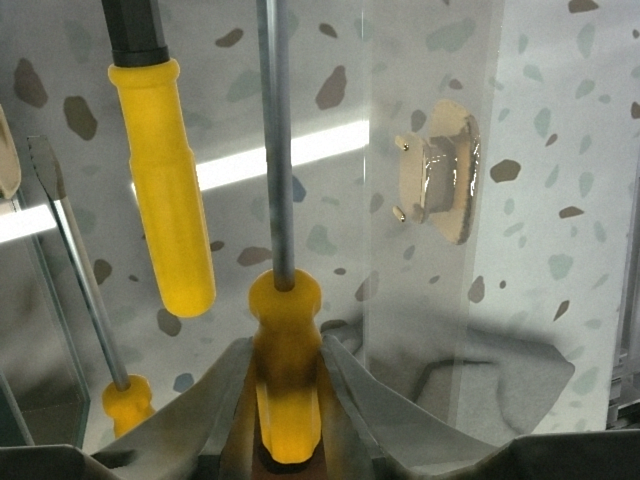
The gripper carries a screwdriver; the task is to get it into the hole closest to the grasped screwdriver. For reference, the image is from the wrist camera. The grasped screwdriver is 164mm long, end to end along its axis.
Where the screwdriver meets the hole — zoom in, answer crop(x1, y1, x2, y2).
crop(160, 180, 460, 480)
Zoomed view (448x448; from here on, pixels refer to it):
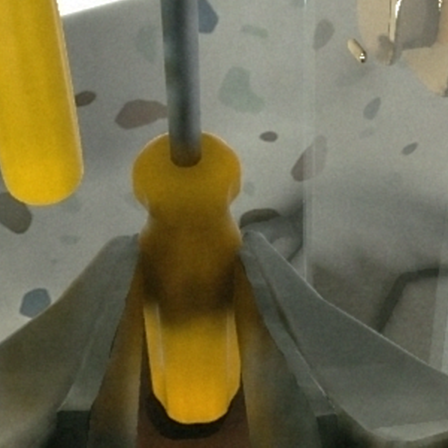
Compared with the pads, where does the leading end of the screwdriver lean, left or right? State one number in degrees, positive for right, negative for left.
0
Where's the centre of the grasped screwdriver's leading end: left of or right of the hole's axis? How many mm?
right, 1.8 mm
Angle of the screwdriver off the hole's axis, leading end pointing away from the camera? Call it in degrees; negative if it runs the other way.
+11
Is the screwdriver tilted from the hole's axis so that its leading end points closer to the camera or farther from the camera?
farther
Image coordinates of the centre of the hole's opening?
(188, 403)
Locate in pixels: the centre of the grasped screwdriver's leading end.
(196, 388)
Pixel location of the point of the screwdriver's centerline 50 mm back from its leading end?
(189, 232)
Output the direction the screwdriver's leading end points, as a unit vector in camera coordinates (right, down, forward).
[-0.01, 0.77, 0.64]
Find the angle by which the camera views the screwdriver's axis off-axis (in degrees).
30°
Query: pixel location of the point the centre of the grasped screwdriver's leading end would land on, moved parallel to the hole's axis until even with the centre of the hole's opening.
(197, 401)
